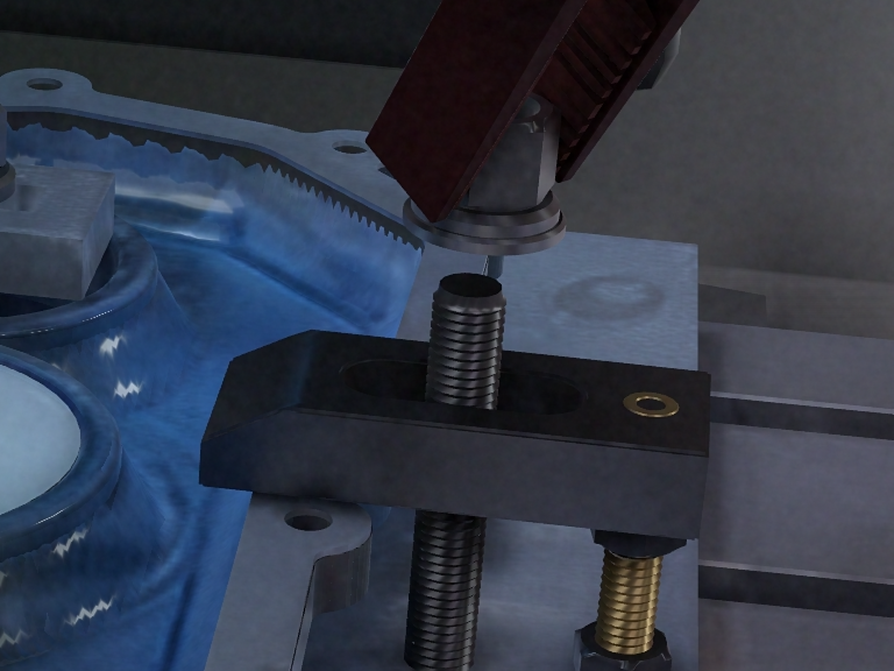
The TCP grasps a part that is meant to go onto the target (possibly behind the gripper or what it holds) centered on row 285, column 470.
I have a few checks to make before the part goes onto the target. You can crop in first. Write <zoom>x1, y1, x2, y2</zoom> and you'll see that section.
<zoom>340, 90, 630, 380</zoom>
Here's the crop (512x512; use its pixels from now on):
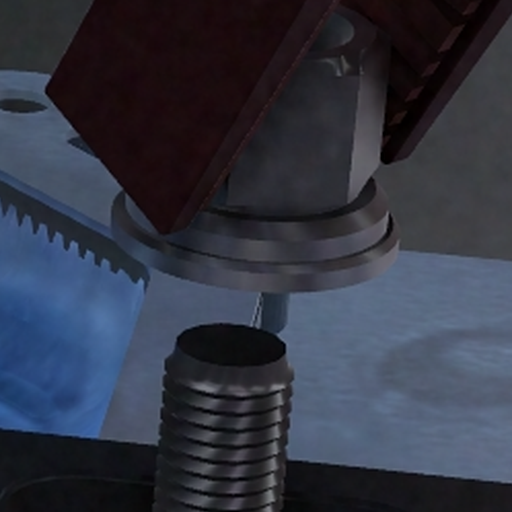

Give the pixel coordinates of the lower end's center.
(254, 237)

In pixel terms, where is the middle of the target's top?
(231, 345)

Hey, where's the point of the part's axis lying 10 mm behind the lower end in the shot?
(262, 153)

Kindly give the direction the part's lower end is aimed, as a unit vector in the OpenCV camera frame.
[-0.08, 0.91, 0.40]

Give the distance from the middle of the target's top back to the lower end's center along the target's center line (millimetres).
15 mm

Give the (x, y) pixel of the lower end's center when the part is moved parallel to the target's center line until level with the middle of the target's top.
(243, 365)

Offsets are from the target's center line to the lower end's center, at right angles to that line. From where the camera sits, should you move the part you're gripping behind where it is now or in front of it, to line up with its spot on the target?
Behind

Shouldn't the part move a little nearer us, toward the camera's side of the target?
No
